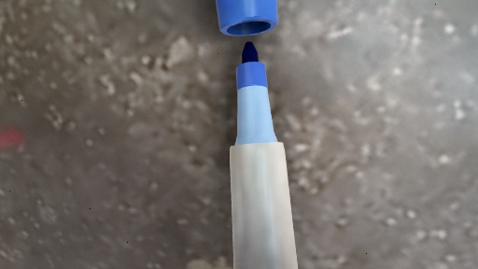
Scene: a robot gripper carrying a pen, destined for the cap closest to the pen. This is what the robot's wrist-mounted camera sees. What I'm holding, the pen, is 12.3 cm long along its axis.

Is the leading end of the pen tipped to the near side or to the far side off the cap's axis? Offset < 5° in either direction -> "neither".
Far side
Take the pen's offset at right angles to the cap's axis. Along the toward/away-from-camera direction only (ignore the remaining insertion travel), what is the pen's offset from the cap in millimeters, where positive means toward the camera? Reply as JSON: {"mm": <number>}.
{"mm": -2}
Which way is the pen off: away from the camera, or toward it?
away
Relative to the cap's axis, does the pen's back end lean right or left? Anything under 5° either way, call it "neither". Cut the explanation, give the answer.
neither
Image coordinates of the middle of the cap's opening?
(248, 28)
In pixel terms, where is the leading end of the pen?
(248, 42)
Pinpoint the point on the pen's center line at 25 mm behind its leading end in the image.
(255, 135)
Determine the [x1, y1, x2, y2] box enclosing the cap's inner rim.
[226, 21, 270, 34]
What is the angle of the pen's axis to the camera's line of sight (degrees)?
62
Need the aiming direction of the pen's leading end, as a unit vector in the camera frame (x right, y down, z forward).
[-0.07, -0.99, 0.11]
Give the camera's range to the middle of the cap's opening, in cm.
6.3 cm
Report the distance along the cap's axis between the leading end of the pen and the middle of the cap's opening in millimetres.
3 mm
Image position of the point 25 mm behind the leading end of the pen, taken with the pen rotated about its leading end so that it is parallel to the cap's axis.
(256, 134)
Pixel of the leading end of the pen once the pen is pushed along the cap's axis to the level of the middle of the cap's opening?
(247, 30)
